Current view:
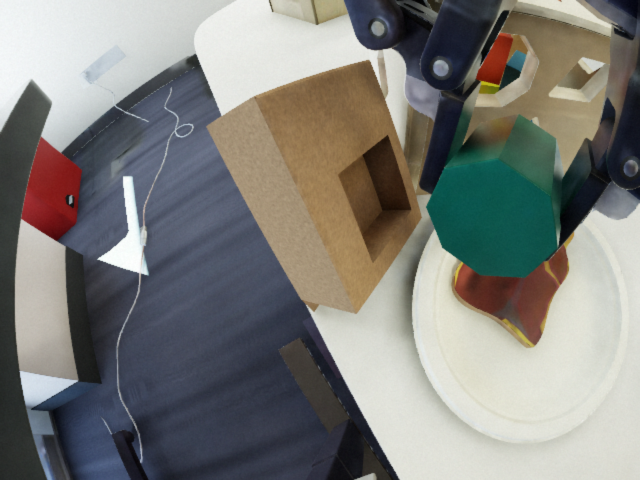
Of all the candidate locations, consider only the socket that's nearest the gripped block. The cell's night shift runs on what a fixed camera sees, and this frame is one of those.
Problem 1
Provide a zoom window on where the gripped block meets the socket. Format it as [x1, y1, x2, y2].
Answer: [210, 50, 580, 420]
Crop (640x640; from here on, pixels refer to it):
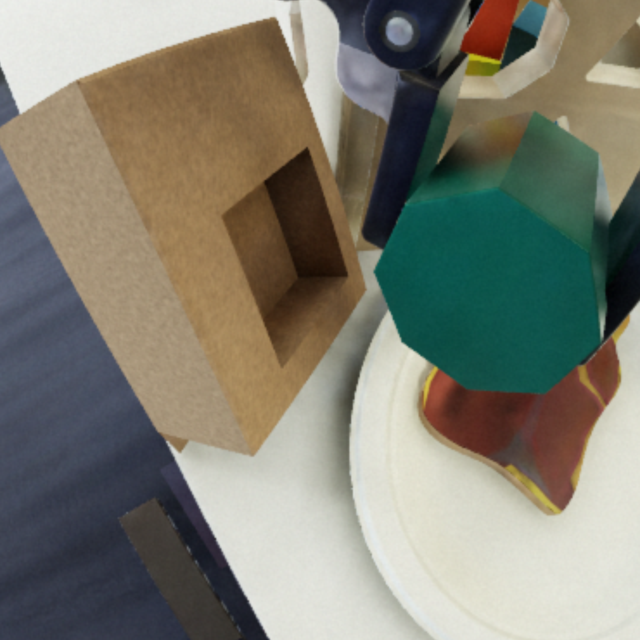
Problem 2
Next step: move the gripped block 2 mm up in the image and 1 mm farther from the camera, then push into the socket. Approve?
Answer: Not yet. Tilt the gripped block's rear end 5° down in the image and 10° farther from the camera, pivoting on its leading end. Then make that move, and slide it straight in.
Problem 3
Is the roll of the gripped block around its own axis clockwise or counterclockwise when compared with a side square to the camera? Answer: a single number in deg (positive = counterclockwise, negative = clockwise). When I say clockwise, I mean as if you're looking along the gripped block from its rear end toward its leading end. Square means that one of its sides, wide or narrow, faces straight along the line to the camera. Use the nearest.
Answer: +27
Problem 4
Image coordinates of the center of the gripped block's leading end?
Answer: (425, 253)
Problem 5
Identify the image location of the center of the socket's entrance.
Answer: (297, 251)
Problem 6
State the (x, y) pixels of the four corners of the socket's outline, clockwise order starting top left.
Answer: (220, 215), (307, 146), (348, 276), (281, 369)
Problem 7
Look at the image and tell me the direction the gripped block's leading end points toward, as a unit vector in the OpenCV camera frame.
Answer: [-0.58, 0.01, 0.81]
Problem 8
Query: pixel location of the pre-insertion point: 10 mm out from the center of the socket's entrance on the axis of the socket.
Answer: (333, 249)
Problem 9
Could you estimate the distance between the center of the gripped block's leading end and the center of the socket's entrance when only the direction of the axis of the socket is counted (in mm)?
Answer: 32
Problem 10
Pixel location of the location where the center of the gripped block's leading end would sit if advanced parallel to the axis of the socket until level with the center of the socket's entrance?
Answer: (294, 257)
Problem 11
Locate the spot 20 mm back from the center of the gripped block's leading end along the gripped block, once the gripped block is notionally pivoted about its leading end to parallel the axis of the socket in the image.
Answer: (519, 251)
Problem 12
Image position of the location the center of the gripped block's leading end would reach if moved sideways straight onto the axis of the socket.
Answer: (426, 245)
